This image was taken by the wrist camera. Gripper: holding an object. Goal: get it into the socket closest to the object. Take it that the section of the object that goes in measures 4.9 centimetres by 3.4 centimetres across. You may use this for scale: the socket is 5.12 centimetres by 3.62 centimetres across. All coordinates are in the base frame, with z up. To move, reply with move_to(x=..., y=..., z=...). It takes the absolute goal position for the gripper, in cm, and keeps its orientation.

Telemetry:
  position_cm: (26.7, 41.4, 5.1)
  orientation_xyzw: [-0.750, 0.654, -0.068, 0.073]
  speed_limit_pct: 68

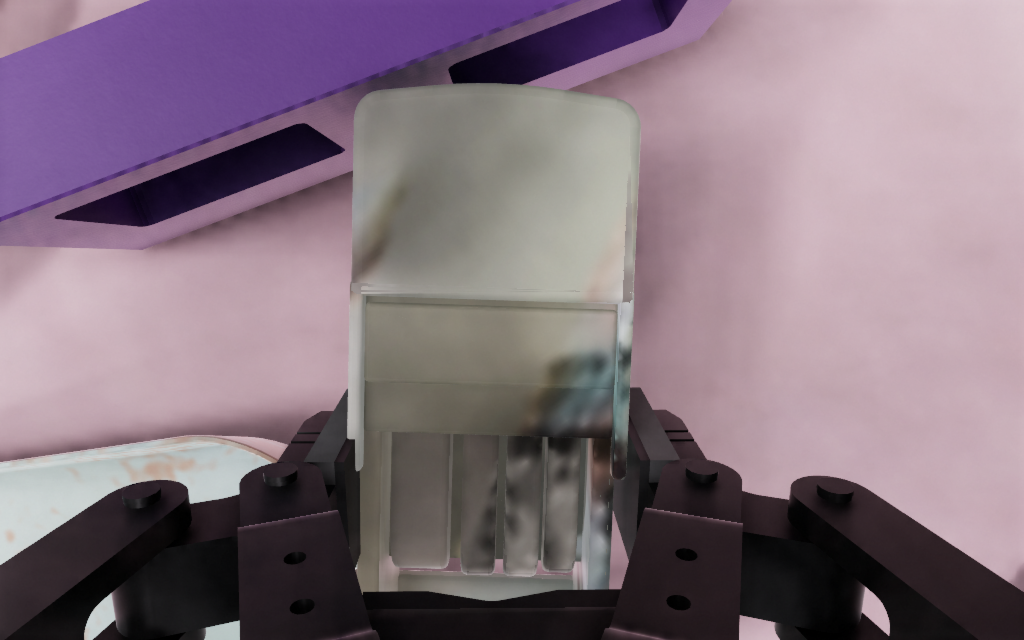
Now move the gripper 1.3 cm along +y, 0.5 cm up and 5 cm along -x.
move_to(x=21.7, y=42.7, z=5.6)

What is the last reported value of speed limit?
68%
